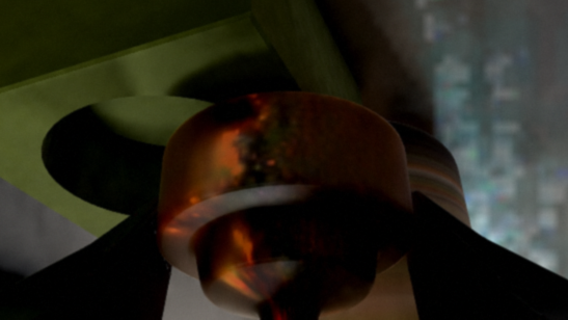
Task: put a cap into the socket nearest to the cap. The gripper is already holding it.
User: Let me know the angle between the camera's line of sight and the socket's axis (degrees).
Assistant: 60°

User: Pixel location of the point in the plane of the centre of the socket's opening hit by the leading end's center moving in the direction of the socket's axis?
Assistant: [284, 158]

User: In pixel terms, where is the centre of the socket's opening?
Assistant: [168, 167]

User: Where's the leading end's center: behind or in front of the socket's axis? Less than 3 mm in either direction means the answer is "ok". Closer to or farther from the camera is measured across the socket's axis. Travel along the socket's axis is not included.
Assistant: in front

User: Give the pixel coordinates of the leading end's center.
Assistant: [284, 164]

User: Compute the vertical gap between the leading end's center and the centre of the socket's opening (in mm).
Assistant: 2 mm

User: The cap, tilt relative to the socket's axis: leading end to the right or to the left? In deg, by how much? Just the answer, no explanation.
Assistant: right, 1°

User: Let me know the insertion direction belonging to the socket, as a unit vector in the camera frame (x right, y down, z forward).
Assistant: [-0.04, -0.80, 0.60]

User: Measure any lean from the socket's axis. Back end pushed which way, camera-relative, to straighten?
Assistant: Away from the camera.

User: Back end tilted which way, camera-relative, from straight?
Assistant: Toward the camera.

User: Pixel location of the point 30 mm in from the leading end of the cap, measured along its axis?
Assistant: [287, 286]

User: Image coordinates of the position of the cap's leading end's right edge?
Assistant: [401, 168]

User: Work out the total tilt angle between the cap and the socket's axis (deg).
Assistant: 2°
